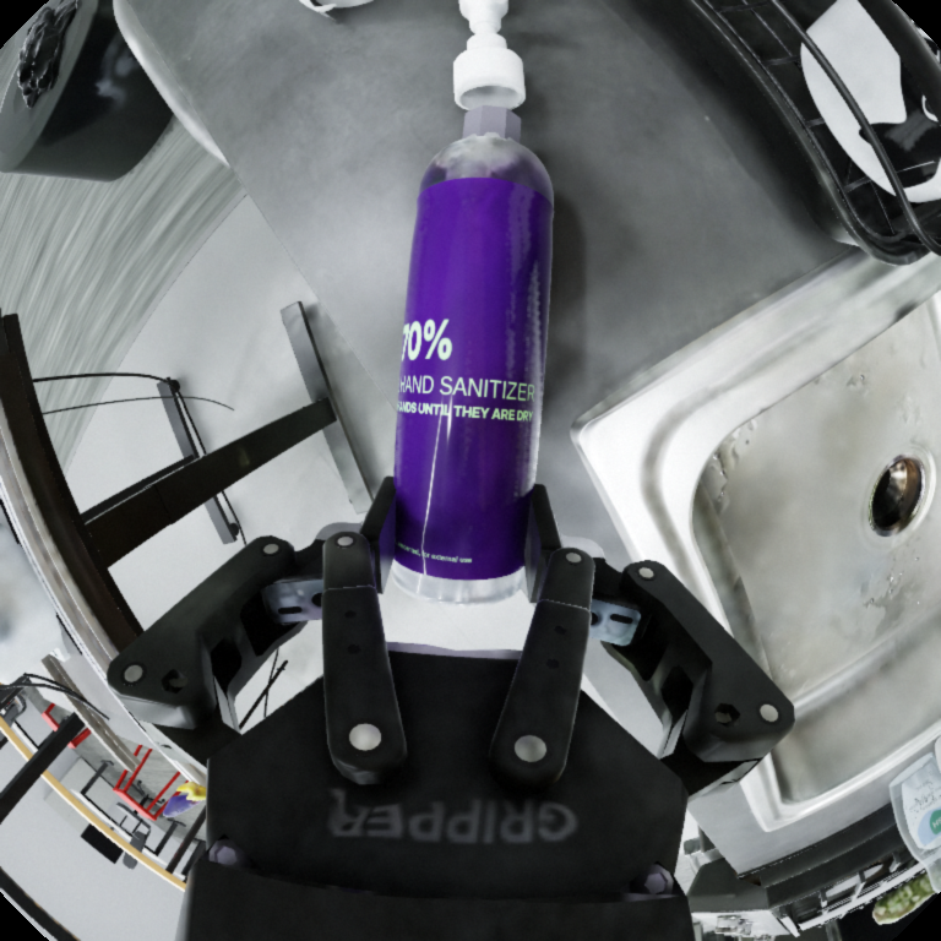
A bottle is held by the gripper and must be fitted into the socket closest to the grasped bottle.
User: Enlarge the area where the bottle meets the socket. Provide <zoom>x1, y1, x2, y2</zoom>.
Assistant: <zoom>280, 70, 560, 350</zoom>
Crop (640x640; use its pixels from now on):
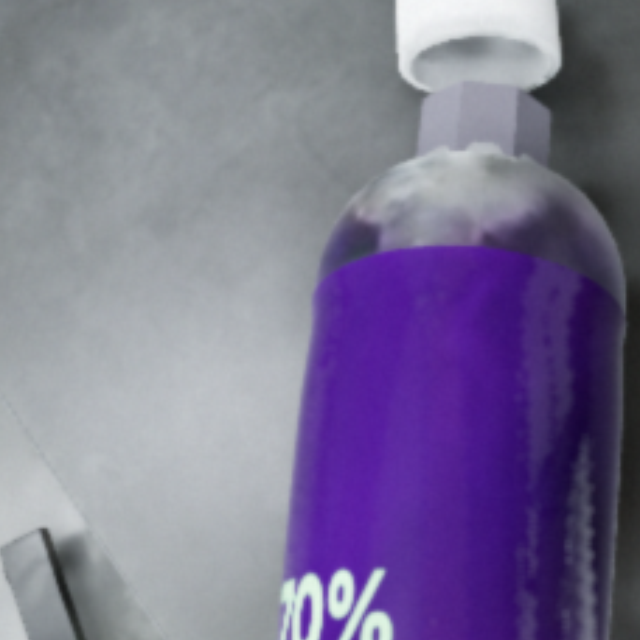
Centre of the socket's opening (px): (480, 67)
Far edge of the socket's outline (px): (481, 95)
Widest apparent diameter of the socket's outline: 139 px
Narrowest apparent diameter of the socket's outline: 59 px
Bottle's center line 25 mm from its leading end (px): (475, 236)
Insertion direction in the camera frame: [-0.04, -0.94, -0.34]
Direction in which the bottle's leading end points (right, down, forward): [0.07, -0.98, -0.16]
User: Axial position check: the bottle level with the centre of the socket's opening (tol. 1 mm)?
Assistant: No
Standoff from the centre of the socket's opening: 11.5 mm
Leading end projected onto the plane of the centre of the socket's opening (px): (481, 62)
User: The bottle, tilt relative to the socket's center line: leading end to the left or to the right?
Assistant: Right
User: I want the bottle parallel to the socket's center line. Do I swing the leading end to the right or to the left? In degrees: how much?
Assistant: 5.7 degrees left
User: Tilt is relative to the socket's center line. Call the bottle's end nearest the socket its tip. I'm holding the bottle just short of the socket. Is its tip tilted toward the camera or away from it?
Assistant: Away from the camera.
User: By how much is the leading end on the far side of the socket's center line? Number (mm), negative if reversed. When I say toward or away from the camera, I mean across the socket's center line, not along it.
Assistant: -1.8
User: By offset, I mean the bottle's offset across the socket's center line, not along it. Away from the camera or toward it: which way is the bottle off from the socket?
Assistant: toward
